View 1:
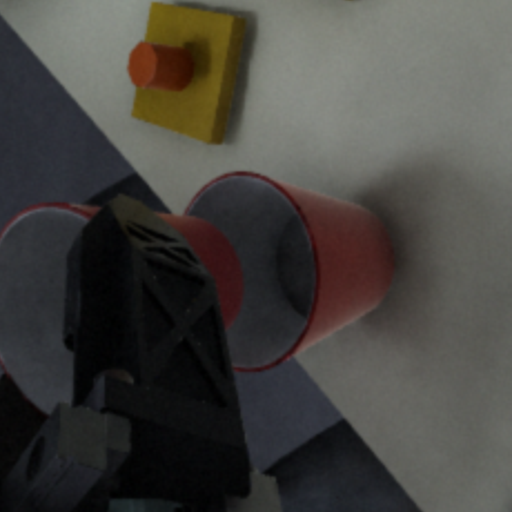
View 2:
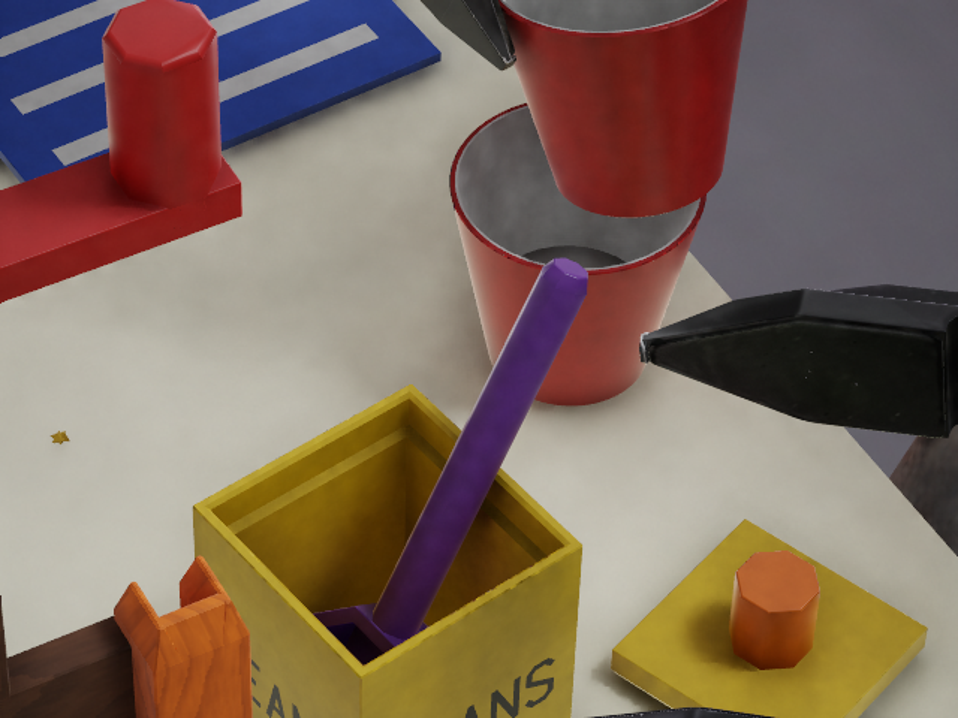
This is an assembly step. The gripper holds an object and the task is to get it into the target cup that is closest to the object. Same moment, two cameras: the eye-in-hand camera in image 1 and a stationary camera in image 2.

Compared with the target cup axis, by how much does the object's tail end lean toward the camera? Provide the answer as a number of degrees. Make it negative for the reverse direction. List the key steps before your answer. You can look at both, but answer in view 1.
If it were straight, the object would be seen about 47° from end-on
It's seen about 38° from end-on
Its tail end leans 47 - 38 = 9° toward the camera, so its leading end points away from the camera
Answer: +9
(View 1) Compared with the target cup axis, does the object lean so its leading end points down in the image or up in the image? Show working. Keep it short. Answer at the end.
Leading end at [189, 279]
50 mm back along its center line: [59, 320]
If it were straight, that would be at [34, 293]
The difference has a component of 27.8 px down in the image
At about 4.31 px/mm, that's 27.8 / 4.31 = 6.5 mm
Its tail end leans asin(6.5 / 50) = 7° that way, so its leading end points up in the image
Answer: Up
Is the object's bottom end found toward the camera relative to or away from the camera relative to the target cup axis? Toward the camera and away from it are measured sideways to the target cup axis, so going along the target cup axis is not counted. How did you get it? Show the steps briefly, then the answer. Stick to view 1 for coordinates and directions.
View 1: leading end at [189, 279], target cup at [239, 272]
View 2: leading end at [639, 169], target cup at [578, 182]
Let g be the gap along the axis, d the offset away from view 1's camera, and s the offset downward in view 1
s ≈ 0.4 mm
In view 1 it looks 13.6 mm out along the axis: 0.69 g + 0.73 d = 13.6
In view 2 it looks 12.5 mm across the axis (right is positive): 0.98 d + 0.18 s = 12.5
Solving: g = 6.3 mm, d = 12.7 mm
Answer: Away
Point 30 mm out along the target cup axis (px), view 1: [154, 281]
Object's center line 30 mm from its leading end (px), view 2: [627, 47]
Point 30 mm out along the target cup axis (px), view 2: [584, 76]
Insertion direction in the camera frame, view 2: [-0.02, 0.69, 0.72]
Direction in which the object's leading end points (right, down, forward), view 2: [0.11, 0.80, 0.60]
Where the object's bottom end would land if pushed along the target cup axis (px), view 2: [637, 192]
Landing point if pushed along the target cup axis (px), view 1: [206, 277]
